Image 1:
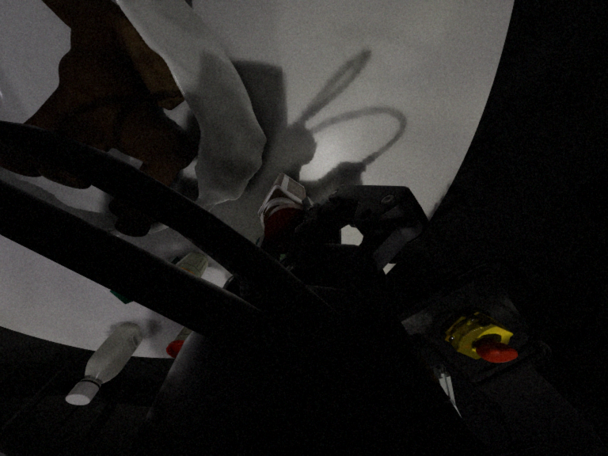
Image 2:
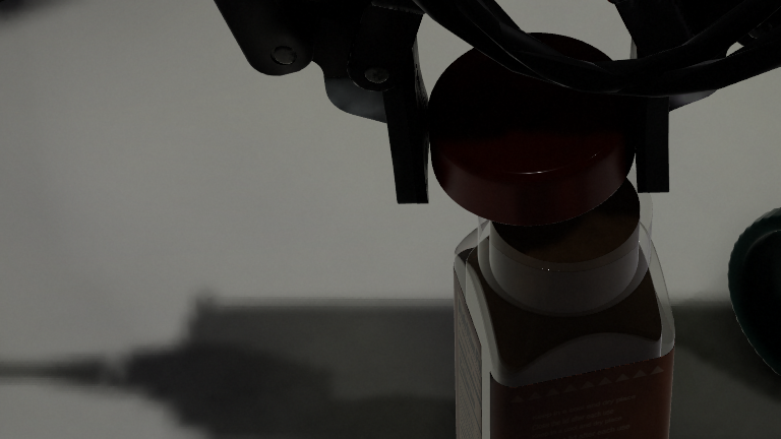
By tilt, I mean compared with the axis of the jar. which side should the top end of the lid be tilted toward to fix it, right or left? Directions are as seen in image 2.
right
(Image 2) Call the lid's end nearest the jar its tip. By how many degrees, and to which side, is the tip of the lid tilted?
3° to the right
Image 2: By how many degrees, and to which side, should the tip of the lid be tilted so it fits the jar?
3° to the left
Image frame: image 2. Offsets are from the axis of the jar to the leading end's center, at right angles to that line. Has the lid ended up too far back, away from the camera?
Yes
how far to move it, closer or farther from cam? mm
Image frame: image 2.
closer, 6.9 mm
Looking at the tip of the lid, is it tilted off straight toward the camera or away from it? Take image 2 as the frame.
Away
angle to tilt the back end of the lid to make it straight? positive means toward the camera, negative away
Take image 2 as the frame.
-2°
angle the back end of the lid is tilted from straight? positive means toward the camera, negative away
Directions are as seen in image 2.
+2°
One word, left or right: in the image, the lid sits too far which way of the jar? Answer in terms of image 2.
left
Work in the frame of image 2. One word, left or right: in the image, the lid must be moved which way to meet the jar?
right
